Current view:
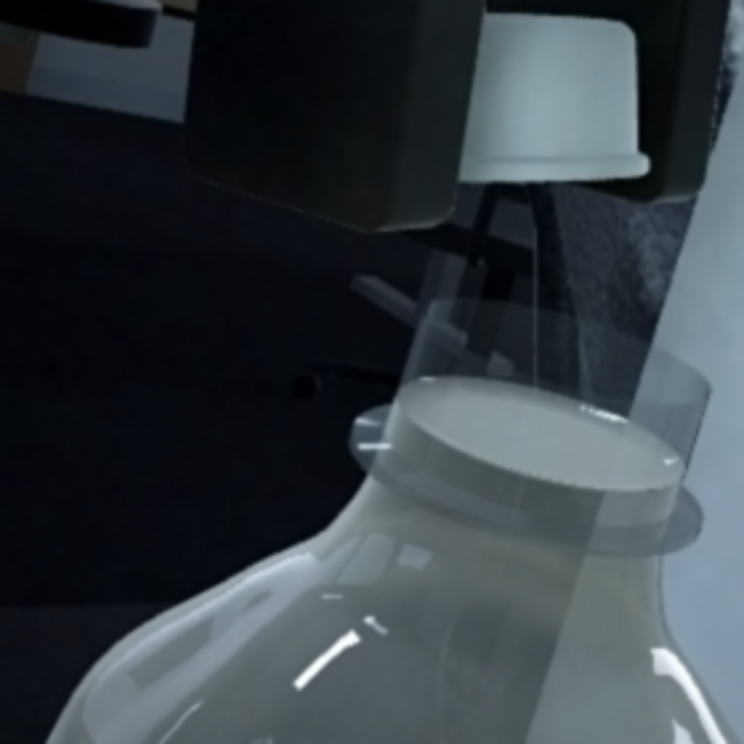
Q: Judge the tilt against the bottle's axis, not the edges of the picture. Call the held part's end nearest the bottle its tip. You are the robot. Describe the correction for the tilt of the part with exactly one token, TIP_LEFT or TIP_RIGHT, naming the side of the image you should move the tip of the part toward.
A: TIP_LEFT

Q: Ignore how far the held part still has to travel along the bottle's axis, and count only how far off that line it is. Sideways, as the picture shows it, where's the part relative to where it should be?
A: Too far left

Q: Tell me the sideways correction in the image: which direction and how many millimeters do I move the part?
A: Right, 11.9 mm

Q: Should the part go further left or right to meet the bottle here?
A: right

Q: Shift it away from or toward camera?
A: Away

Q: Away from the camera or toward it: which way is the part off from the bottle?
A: toward

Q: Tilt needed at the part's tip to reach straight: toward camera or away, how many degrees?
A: Away, 5°

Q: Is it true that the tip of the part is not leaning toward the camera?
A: No

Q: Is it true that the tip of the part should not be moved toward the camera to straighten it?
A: Yes
